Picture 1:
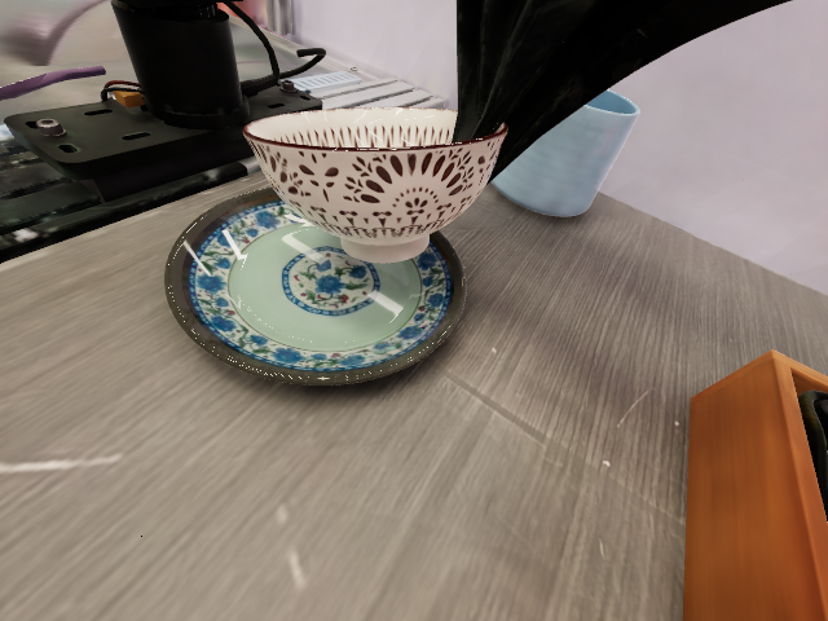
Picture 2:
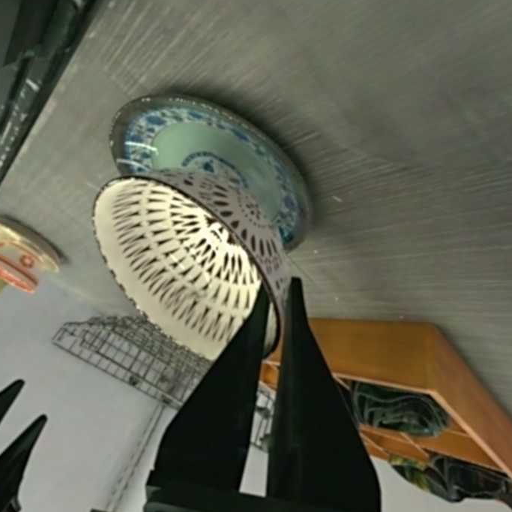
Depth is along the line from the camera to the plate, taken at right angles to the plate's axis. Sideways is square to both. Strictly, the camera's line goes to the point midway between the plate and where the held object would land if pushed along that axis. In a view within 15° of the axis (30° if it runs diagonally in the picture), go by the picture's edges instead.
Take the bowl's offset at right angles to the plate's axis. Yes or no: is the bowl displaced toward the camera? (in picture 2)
Yes
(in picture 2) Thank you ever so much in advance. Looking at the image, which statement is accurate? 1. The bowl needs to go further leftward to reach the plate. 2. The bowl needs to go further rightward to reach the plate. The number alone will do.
1
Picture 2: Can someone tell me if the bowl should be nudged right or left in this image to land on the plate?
It should be nudged left.
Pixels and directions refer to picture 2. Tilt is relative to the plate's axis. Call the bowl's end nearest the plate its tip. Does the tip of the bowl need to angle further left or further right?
Further left
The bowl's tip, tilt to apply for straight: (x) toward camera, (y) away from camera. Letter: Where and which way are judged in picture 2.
x
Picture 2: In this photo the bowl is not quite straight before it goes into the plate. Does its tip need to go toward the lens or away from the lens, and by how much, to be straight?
Toward the lens, 10°
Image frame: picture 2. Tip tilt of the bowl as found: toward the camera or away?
As found, the tip is tilted 10° away from the camera.
